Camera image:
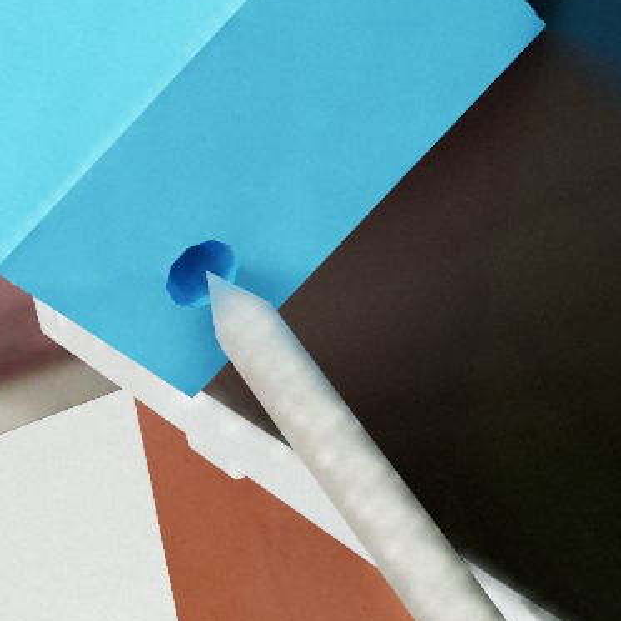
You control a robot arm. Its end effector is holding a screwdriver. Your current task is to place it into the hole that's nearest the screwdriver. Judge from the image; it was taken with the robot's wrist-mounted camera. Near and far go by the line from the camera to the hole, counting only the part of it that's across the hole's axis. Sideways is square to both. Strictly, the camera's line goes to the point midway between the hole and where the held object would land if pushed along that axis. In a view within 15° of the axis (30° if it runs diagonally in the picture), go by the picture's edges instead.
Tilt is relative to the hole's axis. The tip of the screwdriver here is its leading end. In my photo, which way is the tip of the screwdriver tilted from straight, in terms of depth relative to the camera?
Toward the camera
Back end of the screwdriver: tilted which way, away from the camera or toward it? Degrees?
Away from the camera, 9°
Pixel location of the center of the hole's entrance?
[203, 274]
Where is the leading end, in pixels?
[206, 270]
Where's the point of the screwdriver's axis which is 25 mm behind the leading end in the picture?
[386, 518]
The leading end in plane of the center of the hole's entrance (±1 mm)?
Yes
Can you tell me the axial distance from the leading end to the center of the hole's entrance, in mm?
0.0 mm
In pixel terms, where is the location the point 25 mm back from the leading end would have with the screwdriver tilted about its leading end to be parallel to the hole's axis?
[384, 478]
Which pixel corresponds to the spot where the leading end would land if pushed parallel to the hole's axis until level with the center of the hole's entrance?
[205, 270]
